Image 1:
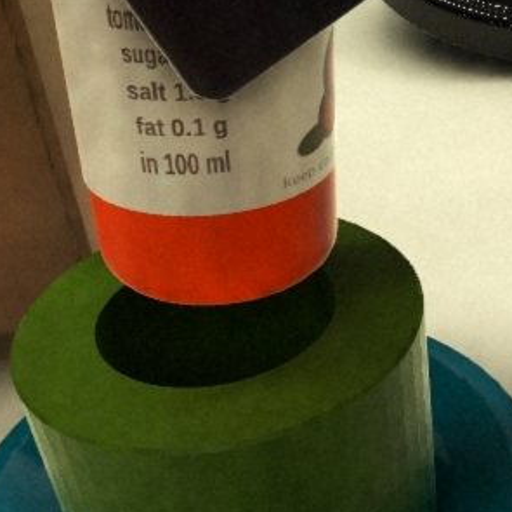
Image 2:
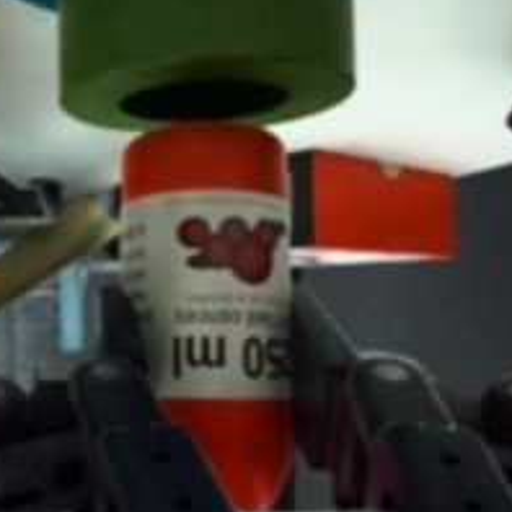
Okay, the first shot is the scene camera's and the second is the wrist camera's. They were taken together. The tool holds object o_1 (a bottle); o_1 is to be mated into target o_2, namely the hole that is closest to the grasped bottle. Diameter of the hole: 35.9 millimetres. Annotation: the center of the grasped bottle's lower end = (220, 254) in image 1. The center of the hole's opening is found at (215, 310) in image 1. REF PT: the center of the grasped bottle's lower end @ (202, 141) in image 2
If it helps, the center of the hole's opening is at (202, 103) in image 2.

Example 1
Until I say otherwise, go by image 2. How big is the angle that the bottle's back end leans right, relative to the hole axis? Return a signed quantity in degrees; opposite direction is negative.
0
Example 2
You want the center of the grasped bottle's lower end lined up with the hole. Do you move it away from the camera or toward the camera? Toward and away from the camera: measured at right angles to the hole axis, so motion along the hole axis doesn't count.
Away
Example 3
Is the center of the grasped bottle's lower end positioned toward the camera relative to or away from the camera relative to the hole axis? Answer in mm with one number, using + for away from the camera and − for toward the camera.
-2.5
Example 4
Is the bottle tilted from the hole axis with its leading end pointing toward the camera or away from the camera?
Away
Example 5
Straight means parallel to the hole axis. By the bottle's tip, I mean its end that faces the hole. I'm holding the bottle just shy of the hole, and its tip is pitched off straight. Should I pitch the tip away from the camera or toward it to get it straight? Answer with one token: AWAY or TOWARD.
TOWARD
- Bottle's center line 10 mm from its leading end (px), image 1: (213, 189)
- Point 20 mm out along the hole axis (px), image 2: (204, 196)
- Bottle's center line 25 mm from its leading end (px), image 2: (203, 259)
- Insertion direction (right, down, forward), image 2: [-0.01, -1.00, 0.04]
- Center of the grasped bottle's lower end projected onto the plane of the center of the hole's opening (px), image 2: (201, 100)
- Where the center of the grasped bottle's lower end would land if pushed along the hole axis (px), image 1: (230, 304)
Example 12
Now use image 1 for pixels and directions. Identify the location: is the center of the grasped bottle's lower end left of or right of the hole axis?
Right
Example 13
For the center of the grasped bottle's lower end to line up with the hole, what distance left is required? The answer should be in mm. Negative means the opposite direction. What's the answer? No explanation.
2.4
